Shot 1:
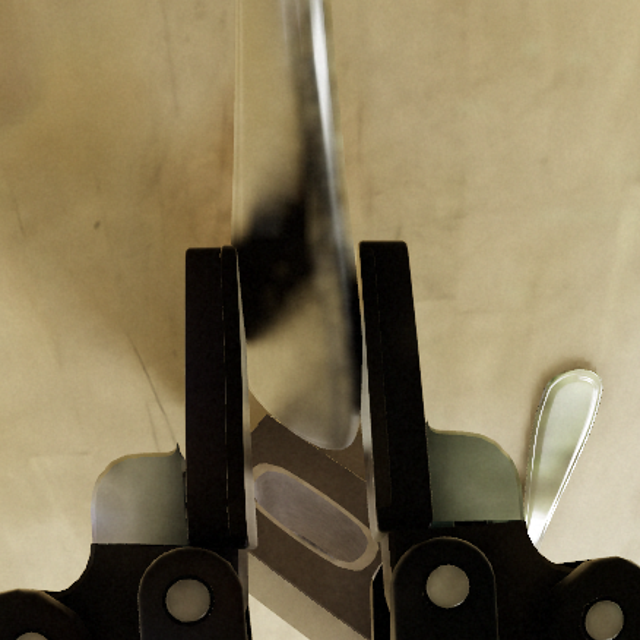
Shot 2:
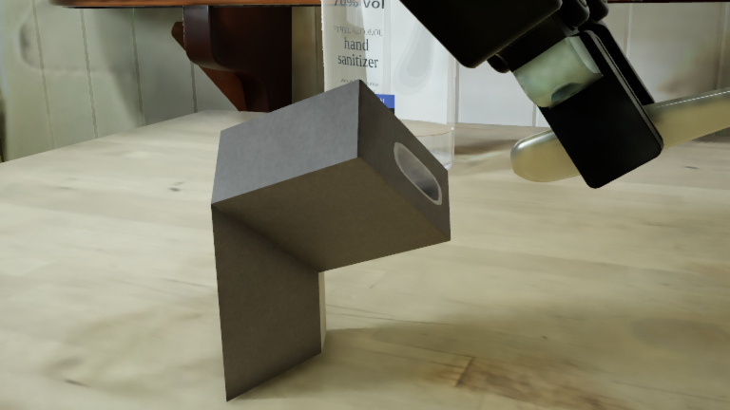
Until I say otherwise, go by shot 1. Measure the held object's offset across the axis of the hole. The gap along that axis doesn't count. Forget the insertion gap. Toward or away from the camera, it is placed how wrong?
Too far away from the camera
